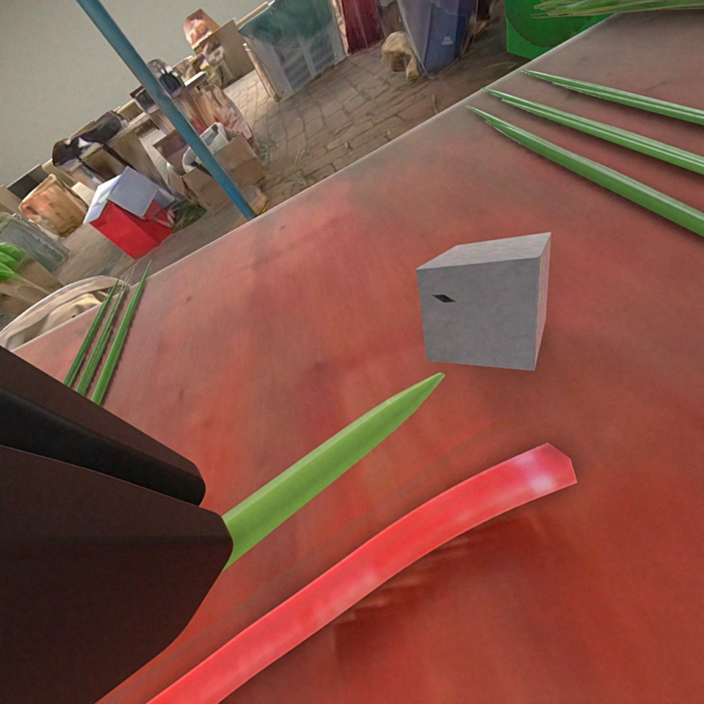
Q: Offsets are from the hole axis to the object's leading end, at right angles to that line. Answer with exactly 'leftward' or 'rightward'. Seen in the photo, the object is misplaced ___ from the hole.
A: rightward
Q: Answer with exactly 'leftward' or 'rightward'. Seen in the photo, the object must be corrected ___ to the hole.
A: leftward
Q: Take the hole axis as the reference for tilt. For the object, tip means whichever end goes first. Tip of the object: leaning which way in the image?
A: Right
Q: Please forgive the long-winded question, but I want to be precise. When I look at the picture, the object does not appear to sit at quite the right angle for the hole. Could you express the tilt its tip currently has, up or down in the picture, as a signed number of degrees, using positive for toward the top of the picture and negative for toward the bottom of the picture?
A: +4°
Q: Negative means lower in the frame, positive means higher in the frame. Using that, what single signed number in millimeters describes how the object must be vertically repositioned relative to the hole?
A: +6 mm
